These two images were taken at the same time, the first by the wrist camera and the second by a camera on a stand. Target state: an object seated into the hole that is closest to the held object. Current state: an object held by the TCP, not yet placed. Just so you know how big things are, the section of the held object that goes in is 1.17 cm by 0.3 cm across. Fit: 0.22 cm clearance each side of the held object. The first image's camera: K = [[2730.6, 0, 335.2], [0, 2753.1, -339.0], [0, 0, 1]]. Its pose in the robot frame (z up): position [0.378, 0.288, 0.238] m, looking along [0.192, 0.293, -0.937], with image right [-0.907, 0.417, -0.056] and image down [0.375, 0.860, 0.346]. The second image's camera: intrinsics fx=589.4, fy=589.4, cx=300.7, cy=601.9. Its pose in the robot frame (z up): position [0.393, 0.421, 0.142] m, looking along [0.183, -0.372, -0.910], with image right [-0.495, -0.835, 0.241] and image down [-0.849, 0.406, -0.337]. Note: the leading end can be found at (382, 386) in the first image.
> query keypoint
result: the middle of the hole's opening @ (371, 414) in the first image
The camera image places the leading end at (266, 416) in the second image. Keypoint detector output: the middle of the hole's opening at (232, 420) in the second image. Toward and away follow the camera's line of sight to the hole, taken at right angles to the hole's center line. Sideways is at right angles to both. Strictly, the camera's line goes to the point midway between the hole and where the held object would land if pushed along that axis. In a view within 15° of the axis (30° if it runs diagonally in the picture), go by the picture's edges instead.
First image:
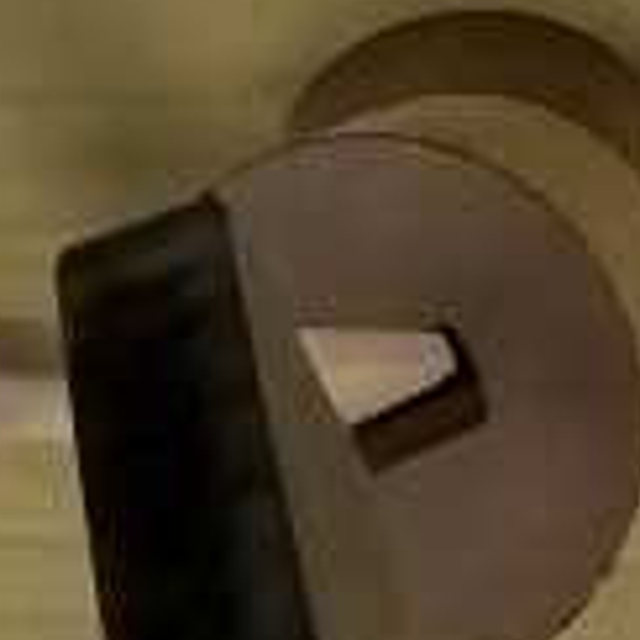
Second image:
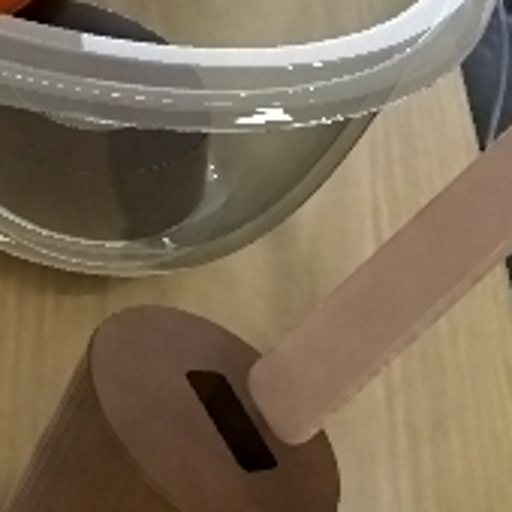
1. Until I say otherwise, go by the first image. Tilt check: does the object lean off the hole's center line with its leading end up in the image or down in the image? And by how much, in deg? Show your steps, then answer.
Leading end at (382, 386)
50 mm back along its center line: (162, 383)
If it were straight, that would be at (206, 547)
The difference has a component of 159.8 px up in the image
At about 20.17 px/mm, that's 159.8 / 20.17 = 7.9 mm
Its tail end leans asin(7.9 / 50) = 9° that way, so its leading end points down in the image
Answer: Down, 9°
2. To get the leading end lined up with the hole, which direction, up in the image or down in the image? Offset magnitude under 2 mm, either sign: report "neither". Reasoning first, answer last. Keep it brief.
Leading end at (382, 386), hole at (371, 414)
Gap along the axis ≈ 3.8 mm
Pushed straight in, it lands at (391, 377)
Its miss has a component of 38.1 px up in the image
Scale that way ≈ 14.7 px/mm
Offset = 38.1 / 14.7 = 2.6 mm
Answer: Down
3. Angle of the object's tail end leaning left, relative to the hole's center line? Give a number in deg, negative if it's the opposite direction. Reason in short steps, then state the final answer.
Leading end at (382, 386)
50 mm back along its center line: (162, 383)
If it were straight, that would be at (206, 547)
The difference has a component of 48.4 px left
At about 18.97 px/mm, that's 48.4 / 18.97 = 2.6 mm
Its tail end leans asin(2.6 / 50) = 3° that way, so its leading end points right
Answer: +3
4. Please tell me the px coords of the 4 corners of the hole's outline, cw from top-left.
(247, 410), (452, 318), (497, 419), (290, 510)
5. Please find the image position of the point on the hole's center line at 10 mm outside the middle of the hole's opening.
(343, 441)
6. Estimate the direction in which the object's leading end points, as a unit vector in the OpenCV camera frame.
[0.24, 0.25, 0.94]
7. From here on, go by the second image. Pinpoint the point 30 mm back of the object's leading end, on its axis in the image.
(463, 234)
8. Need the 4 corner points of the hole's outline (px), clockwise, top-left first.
(181, 370), (222, 371), (280, 467), (243, 473)
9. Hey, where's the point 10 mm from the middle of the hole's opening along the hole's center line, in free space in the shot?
(276, 367)
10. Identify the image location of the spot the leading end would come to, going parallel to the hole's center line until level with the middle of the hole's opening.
(250, 434)
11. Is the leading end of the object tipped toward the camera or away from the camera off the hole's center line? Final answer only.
Toward
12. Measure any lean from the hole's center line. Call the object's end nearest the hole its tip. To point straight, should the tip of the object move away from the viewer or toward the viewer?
away
